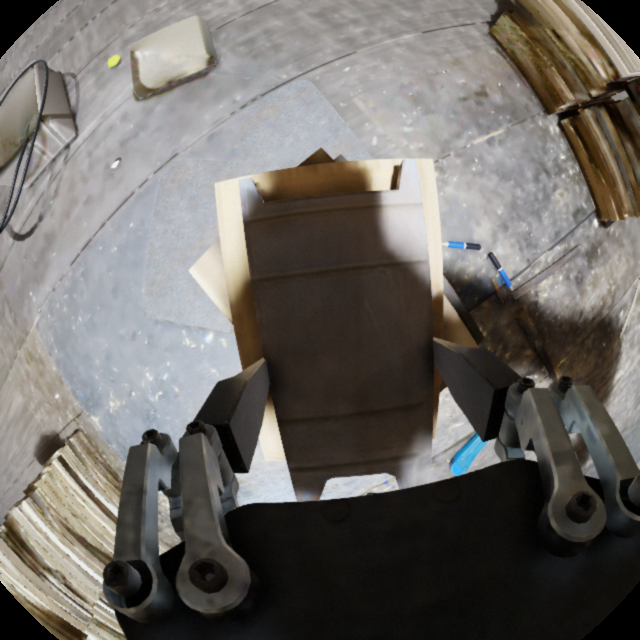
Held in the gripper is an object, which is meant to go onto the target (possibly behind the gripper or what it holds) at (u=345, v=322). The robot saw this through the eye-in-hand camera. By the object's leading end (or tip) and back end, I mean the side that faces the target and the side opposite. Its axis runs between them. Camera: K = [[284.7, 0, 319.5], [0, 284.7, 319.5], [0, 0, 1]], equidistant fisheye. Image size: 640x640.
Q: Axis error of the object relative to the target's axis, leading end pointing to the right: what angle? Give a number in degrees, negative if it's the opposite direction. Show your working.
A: Leading end at [353, 348]
10 mm back along its center line: [355, 351]
If it were straight, that would be at [356, 354]
The difference has a component of 0.5 px to the left
At about 2.33 px/mm, that's 0.5 / 2.33 = 0.2 mm
Its back end leans asin(0.2 / 10) = 1° that way, so its leading end points to the right
Final answer: 1
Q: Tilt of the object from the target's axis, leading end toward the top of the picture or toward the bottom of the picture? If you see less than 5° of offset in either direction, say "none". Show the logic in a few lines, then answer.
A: Leading end at [353, 348]
10 mm back along its center line: [355, 351]
If it were straight, that would be at [356, 354]
The difference has a component of 2.9 px toward the top of the picture
At about 2.24 px/mm, that's 2.9 / 2.24 = 1.3 mm
Its back end leans asin(1.3 / 10) = 7° that way, so its leading end points toward the bottom of the picture
Final answer: down
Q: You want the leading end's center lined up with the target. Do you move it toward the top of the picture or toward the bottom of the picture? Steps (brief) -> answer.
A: Leading end at [353, 348], target at [345, 322]
Gap along the axis ≈ 21.0 mm
Pushed straight on, it lands at [349, 336]
Its miss has a component of 13.6 px toward the bottom of the picture
Scale that way ≈ 1.85 px/mm
Offset = 13.6 / 1.85 = 7.4 mm
Final answer: up
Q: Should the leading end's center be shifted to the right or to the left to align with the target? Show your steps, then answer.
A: Leading end at [353, 348], target at [345, 322]
Gap along the axis ≈ 21.0 mm
Pushed straight on, it lands at [349, 336]
Its miss has a component of 4.7 px to the right
Scale that way ≈ 1.89 px/mm
Offset = 4.7 / 1.89 = 2.5 mm
Final answer: left
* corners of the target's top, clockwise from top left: [213, 182], [431, 157], [446, 438], [264, 461]
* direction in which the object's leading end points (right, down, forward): [0.03, -0.07, 1.00]
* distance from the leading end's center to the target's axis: 7.8 mm
